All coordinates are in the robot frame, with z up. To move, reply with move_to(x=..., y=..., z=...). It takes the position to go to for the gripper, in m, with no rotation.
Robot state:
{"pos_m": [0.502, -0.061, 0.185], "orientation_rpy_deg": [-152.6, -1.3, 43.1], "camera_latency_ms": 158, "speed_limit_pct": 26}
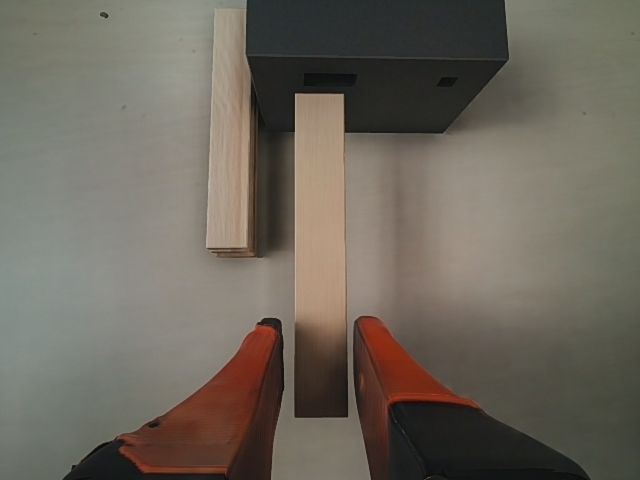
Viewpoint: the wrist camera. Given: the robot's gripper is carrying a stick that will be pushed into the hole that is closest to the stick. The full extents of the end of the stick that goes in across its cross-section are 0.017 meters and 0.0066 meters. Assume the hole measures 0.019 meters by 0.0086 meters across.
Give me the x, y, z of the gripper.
[0.502, -0.061, 0.185]

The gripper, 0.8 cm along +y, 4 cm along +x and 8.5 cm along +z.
move_to(x=0.542, y=-0.053, z=0.270)
